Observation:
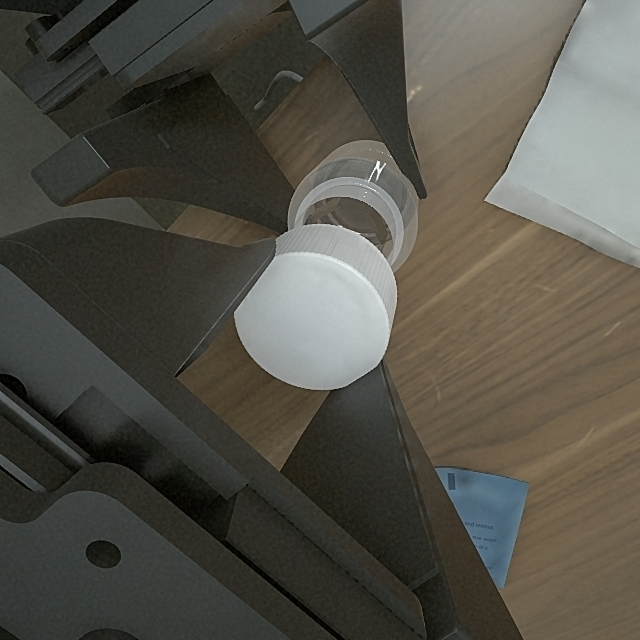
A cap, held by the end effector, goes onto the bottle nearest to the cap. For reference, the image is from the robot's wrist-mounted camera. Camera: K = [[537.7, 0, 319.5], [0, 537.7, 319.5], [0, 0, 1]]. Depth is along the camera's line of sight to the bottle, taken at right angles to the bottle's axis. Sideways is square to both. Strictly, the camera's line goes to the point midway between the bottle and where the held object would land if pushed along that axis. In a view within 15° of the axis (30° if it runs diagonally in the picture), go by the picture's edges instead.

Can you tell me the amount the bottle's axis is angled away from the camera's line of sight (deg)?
19
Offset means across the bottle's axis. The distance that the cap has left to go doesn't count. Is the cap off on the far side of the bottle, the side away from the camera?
Yes
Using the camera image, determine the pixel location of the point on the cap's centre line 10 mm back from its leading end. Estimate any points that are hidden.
[316, 310]
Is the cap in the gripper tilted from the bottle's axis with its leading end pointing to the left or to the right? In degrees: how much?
1 deg right
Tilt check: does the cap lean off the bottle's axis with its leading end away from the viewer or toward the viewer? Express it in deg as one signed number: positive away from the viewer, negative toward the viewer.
-5
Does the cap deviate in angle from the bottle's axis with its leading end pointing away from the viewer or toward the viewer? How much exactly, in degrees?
5 deg toward
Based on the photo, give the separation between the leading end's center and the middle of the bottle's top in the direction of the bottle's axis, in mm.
32.1
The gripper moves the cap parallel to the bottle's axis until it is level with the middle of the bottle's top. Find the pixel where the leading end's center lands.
[341, 252]
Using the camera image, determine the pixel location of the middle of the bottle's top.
[342, 246]
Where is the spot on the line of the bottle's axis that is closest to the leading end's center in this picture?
[325, 284]
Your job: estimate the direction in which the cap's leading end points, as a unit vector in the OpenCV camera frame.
[0.21, -0.50, 0.84]
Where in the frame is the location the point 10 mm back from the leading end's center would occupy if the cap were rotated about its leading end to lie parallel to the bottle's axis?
[318, 307]
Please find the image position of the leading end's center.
[325, 291]
